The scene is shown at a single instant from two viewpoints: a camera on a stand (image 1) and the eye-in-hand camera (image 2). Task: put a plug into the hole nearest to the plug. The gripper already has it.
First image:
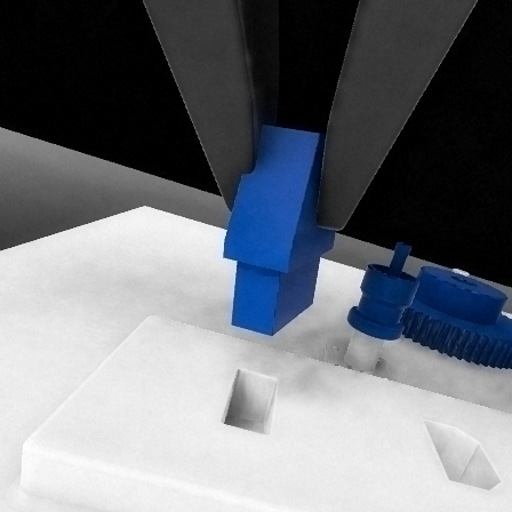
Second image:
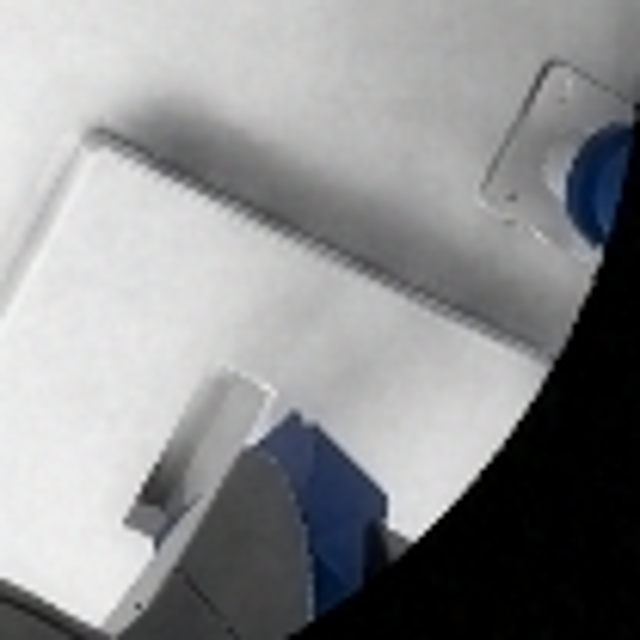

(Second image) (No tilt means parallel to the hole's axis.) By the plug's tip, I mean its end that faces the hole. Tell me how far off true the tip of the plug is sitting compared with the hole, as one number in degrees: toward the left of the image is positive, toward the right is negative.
-8°

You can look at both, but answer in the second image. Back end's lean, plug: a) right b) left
b

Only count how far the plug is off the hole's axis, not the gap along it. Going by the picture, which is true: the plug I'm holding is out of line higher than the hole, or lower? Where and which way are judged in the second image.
higher

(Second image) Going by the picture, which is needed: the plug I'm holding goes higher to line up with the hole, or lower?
lower

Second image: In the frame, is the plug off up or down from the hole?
up

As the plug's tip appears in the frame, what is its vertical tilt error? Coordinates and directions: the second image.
Tip tilted down

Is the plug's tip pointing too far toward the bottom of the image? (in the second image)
Yes

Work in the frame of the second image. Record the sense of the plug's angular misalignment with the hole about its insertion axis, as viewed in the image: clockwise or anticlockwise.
clockwise

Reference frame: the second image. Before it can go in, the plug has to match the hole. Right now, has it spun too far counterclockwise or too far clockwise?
clockwise

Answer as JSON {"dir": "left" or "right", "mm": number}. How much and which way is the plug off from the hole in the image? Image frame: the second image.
{"dir": "right", "mm": 0.9}

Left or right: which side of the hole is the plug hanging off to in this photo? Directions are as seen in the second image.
right
